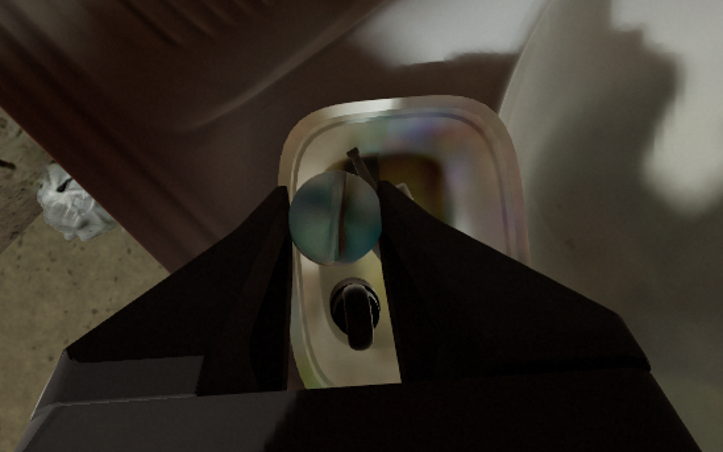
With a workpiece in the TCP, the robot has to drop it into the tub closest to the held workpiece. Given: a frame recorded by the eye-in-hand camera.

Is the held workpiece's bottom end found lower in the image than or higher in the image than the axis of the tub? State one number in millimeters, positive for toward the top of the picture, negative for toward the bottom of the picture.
+11.2
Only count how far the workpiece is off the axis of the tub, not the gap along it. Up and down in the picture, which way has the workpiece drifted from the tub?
Up
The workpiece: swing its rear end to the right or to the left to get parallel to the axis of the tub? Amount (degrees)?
left, 4°
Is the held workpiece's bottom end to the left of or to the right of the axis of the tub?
left
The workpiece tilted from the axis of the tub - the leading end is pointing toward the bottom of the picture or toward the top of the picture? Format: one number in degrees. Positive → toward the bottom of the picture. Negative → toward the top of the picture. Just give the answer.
+4
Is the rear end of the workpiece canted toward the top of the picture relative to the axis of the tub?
yes
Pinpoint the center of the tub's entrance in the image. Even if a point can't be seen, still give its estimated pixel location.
[406, 255]
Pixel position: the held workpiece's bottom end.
[333, 221]
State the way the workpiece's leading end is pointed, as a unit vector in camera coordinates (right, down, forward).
[-0.10, 0.10, 0.99]
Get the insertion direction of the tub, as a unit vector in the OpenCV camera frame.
[-0.02, 0.03, 1.00]
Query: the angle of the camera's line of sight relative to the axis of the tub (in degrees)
10°
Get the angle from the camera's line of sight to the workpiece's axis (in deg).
8°
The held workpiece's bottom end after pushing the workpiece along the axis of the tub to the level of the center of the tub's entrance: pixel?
[333, 224]
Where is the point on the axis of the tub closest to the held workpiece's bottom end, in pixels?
[423, 259]
